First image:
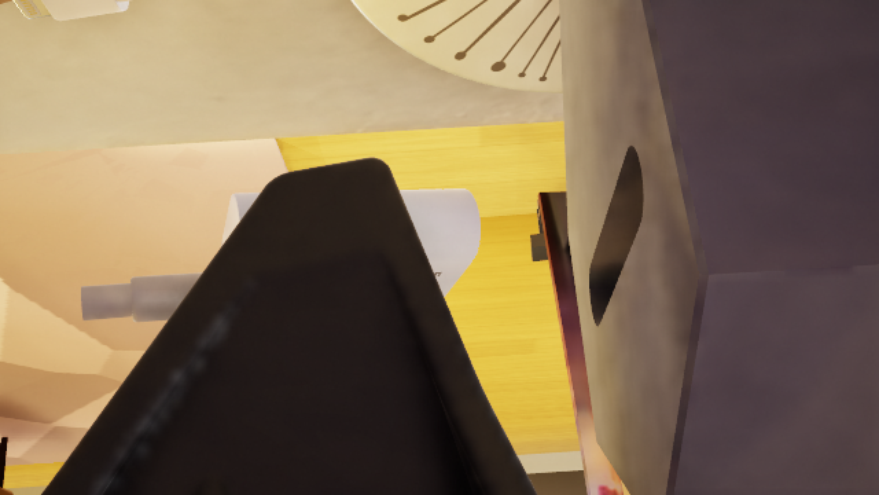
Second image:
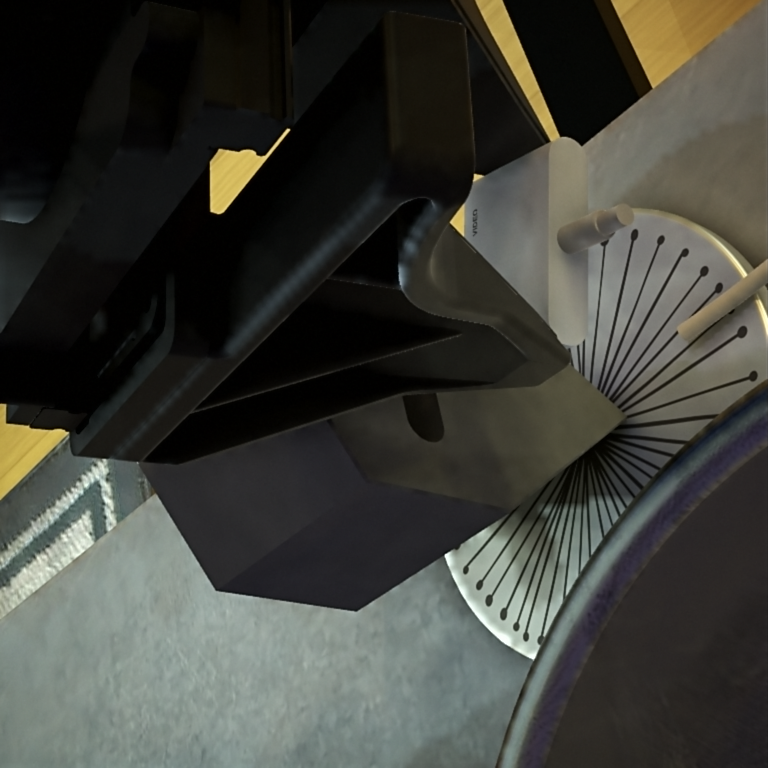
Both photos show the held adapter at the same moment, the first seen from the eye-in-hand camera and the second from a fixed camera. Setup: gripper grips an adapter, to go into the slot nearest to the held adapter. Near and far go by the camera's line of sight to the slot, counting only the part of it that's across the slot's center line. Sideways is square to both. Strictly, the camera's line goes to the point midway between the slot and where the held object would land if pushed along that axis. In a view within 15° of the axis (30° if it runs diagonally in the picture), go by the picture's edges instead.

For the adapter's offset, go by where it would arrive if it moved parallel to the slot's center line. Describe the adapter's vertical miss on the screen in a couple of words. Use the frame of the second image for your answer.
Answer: Too far up
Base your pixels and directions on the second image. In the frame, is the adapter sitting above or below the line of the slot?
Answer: Above
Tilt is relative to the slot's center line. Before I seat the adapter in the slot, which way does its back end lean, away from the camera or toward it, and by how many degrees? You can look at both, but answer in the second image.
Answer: Toward the camera, by 20 degrees.
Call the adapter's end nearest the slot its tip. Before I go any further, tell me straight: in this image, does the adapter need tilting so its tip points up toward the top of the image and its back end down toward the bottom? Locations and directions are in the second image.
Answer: No
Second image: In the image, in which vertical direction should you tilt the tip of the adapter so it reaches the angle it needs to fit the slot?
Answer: Down
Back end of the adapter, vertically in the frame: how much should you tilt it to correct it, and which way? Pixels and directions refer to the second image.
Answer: 10°, up
